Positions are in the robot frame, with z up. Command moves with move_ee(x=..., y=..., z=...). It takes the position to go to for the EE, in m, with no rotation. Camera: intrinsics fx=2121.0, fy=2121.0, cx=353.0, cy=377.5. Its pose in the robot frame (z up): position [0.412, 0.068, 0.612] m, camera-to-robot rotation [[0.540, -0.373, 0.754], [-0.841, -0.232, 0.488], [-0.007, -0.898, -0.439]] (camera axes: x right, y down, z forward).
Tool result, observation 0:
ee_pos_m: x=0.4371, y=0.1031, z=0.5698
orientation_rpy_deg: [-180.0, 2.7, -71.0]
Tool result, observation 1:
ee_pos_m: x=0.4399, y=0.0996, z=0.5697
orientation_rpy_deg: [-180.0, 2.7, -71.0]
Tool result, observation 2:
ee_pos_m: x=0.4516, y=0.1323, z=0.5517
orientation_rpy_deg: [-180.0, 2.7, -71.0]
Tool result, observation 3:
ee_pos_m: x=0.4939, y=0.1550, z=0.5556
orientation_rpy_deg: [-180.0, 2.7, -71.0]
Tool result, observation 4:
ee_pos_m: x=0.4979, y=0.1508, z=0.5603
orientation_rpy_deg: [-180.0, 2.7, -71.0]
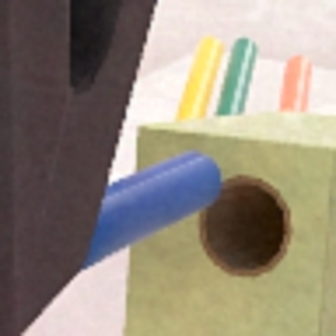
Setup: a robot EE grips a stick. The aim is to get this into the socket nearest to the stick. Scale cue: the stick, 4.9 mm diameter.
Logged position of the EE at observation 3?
x=0.4939, y=0.1550, z=0.5556
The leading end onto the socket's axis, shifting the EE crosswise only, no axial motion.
move_ee(x=0.4973, y=0.1484, z=0.5563)
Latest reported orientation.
[-180.0, 2.7, -71.0]
